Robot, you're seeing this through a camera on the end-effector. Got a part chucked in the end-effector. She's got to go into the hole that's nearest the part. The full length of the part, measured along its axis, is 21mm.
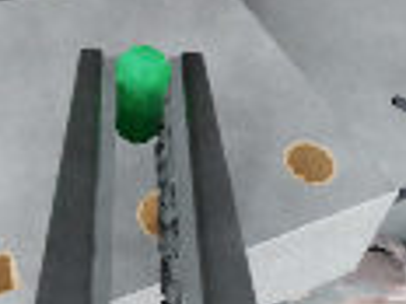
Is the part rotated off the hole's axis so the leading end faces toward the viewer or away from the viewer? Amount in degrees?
Away, 5°
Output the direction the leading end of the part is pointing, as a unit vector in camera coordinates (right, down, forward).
[-0.03, 0.68, 0.73]
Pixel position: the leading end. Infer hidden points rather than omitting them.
[136, 129]
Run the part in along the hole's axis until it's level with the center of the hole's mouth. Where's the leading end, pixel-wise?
[129, 210]
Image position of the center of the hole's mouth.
[165, 214]
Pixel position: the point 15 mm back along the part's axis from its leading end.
[142, 80]
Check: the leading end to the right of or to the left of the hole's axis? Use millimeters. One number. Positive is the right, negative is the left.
-7.7
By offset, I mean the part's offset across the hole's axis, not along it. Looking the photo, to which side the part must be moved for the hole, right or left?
Right
